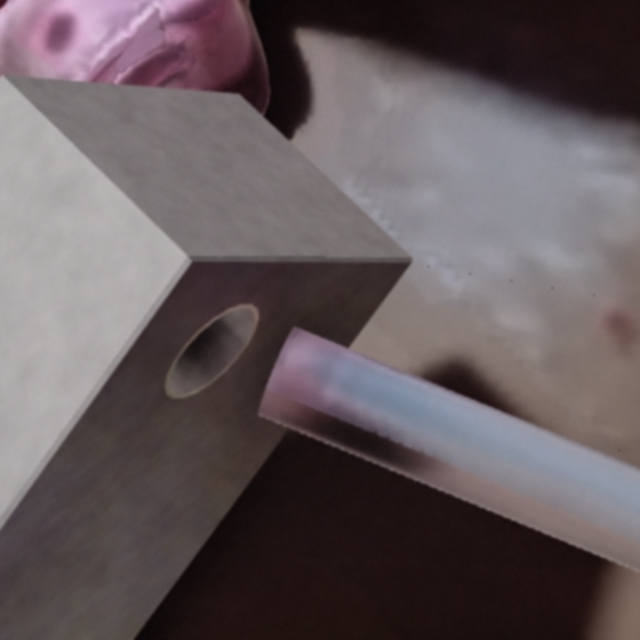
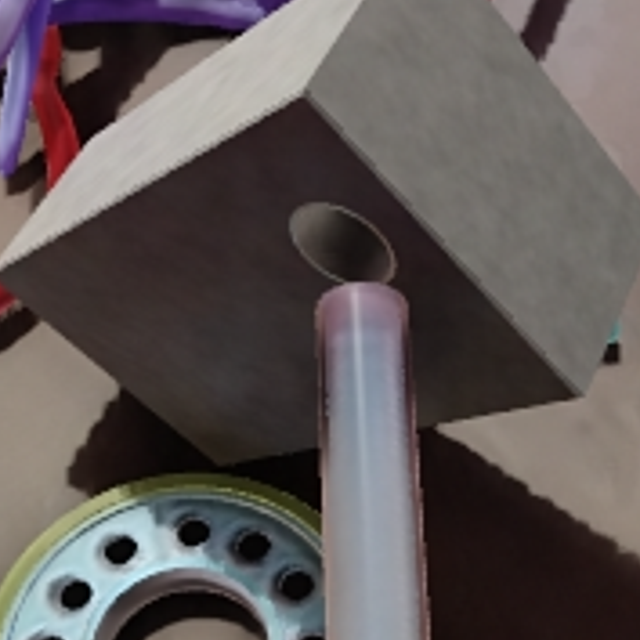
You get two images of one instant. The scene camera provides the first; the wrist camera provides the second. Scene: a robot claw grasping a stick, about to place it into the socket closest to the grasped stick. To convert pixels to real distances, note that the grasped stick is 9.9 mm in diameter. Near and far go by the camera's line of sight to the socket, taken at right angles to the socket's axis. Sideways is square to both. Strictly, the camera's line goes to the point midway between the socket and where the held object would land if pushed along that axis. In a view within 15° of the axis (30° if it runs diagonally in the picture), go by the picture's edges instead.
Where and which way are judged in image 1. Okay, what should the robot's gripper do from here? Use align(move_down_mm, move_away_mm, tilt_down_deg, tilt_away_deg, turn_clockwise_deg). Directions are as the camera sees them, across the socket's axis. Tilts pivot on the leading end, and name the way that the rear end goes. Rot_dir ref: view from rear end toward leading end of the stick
align(3.2, -4.0, 22, -16, 0)
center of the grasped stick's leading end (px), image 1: (276, 370)
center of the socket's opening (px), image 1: (212, 351)
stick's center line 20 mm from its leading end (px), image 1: (454, 444)
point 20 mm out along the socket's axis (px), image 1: (342, 479)
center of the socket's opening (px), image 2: (342, 247)
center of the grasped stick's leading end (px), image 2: (361, 307)
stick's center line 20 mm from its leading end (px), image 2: (370, 474)
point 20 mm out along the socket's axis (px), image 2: (260, 386)
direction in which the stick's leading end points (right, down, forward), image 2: [-0.05, -0.92, 0.39]
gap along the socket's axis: 0.50 cm
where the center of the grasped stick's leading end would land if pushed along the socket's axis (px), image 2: (380, 274)
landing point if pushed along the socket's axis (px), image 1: (244, 339)
